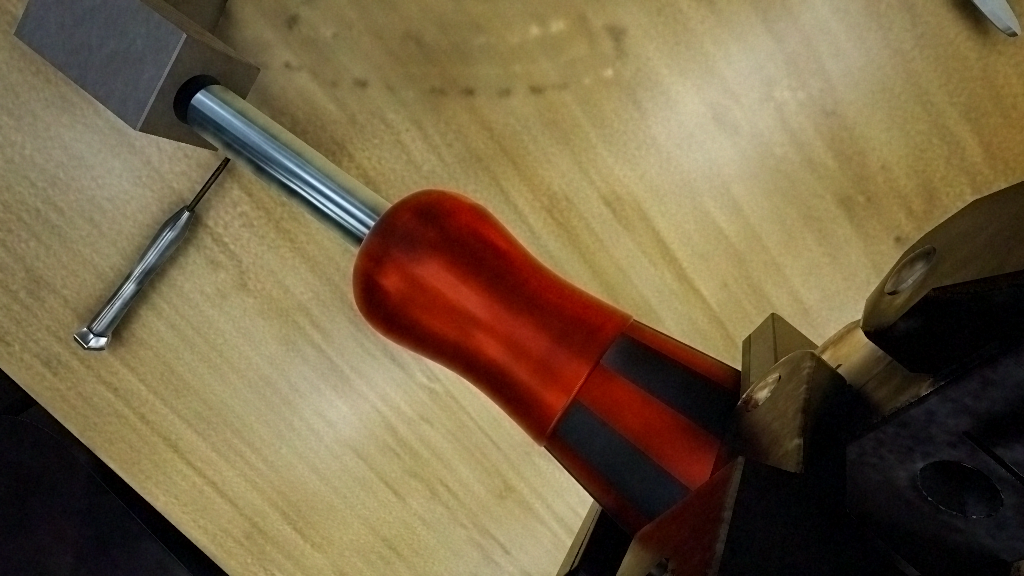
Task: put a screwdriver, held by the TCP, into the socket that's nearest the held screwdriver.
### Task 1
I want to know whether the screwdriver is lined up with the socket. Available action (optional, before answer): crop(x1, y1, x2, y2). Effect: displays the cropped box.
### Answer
crop(150, 10, 360, 220)
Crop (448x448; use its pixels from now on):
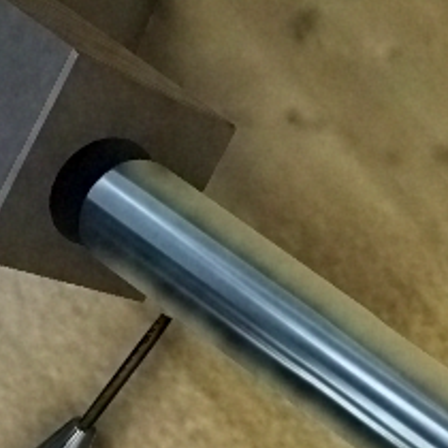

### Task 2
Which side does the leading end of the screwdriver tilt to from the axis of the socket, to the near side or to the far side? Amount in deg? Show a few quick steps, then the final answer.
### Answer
If it were straight, the screwdriver would be seen about 48° from end-on
It's seen about 47° from end-on
Its rear end leans 48 - 47 = 1° to the near side, so its leading end points to the far side
So: far side, 1°

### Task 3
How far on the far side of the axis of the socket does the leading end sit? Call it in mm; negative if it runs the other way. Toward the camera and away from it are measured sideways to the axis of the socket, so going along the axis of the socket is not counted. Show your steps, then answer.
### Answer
Leading end at (127, 210), socket at (104, 192)
Gap along the axis ≈ 5.3 mm
Pushed straight in, it lands at (89, 182)
Its miss has a component of 18.2 px to the near side
Scale that way ≈ 8.34 px/mm
Offset = 18.2 / 8.34 = 2.2 mm
So: -2.2
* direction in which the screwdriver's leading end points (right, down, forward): [-0.80, -0.56, 0.23]
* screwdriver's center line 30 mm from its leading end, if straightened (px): (357, 382)
